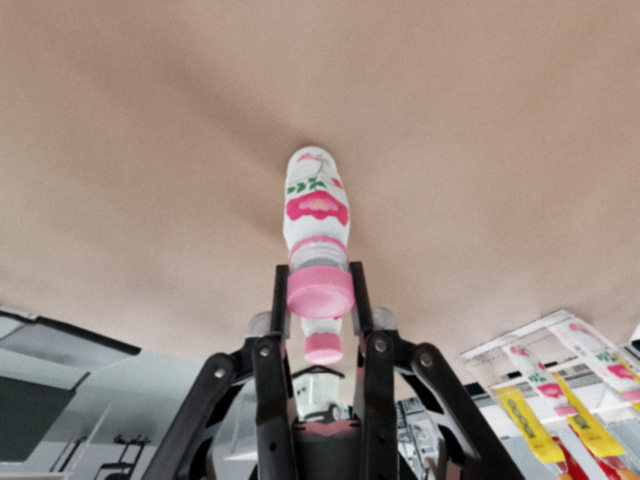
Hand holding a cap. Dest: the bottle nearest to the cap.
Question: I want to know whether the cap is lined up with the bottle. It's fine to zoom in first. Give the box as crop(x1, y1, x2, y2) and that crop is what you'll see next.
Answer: crop(270, 230, 370, 330)
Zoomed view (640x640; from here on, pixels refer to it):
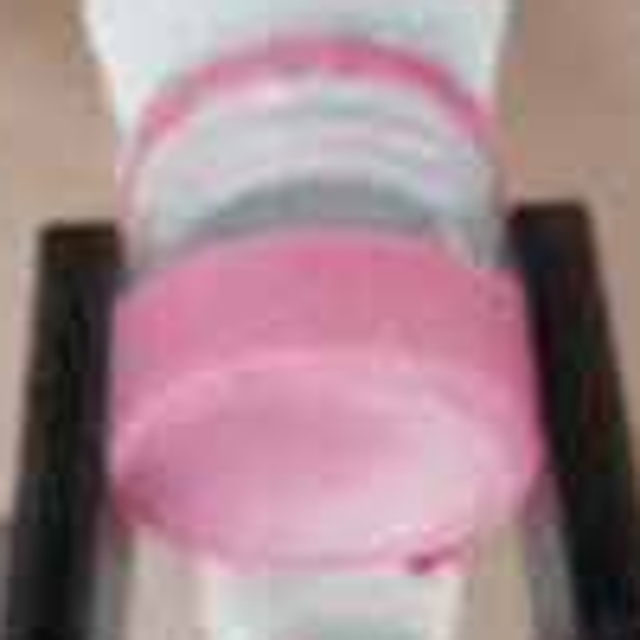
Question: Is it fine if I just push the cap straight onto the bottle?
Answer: Not yet. Tilt the cap's tail end 6 degrees towards the camera, pivoting on its leading end. Then guide it straight on.
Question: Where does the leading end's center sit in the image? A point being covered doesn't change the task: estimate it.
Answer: (319, 360)
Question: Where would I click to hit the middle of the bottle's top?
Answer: (319, 291)
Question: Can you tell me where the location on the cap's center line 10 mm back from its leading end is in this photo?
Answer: (324, 460)
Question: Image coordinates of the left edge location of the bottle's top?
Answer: (143, 304)
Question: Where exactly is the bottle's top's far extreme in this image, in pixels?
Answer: (327, 399)
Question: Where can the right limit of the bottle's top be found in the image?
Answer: (494, 277)
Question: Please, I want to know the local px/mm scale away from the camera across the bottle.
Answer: 6.8
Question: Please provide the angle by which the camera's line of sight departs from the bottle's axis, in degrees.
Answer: 49
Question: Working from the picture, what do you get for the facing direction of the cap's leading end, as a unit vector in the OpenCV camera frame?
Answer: [-0.04, -0.70, 0.71]
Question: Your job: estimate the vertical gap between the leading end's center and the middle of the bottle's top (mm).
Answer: 8.9
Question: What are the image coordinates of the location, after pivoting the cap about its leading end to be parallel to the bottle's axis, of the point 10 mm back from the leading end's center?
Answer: (326, 453)
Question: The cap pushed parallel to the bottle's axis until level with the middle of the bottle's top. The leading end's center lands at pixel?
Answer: (314, 288)
